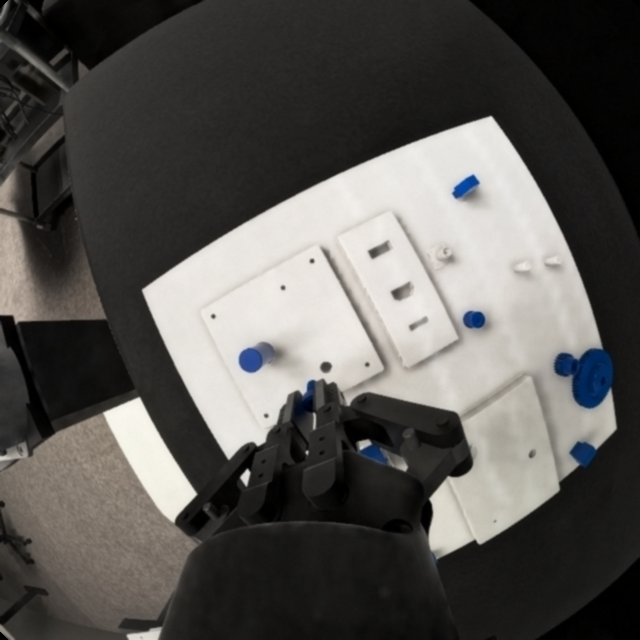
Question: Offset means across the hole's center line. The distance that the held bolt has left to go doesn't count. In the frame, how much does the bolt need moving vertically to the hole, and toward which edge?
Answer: 8 mm, toward the top edge
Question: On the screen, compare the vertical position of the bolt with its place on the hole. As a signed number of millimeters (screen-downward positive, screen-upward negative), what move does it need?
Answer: -8 mm
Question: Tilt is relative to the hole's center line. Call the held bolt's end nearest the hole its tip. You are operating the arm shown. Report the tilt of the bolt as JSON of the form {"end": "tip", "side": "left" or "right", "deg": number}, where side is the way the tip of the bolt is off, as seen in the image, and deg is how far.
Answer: {"end": "tip", "side": "left", "deg": 3}
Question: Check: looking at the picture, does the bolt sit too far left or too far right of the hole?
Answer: Too far left
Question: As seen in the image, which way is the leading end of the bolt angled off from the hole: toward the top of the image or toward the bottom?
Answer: top
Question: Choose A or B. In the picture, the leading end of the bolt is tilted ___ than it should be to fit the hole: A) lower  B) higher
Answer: B
